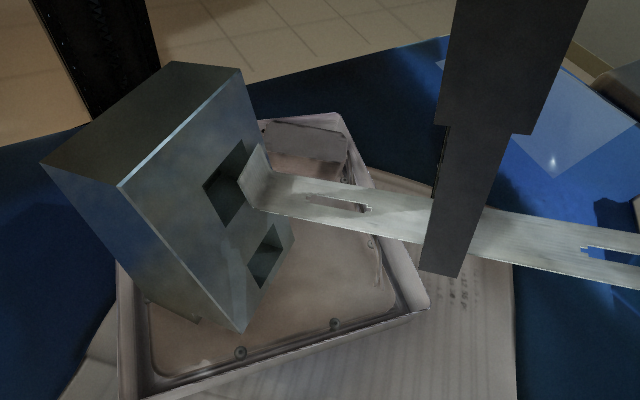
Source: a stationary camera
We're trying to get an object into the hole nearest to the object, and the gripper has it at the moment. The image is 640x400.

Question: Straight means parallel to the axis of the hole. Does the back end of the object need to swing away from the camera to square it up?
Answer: No

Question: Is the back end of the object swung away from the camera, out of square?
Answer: Yes

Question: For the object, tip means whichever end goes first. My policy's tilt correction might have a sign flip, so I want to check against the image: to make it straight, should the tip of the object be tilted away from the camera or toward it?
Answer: The tip should be tilted away from the camera.

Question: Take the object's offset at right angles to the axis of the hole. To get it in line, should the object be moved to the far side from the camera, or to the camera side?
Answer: To the camera side, 8.7 mm.

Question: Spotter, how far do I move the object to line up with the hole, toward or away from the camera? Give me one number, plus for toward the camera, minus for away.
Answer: +8.7 mm

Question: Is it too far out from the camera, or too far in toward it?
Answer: Too far out from the camera, 8.7 mm.

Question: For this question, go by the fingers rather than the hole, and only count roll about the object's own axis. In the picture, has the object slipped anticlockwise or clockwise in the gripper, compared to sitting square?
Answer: anticlockwise

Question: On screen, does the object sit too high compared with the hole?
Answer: Yes

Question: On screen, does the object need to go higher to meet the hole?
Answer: No

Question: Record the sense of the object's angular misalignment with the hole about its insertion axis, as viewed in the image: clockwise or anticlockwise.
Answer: anticlockwise

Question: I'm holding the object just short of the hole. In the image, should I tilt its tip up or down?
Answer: Up

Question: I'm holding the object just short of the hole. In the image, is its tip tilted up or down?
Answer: Down
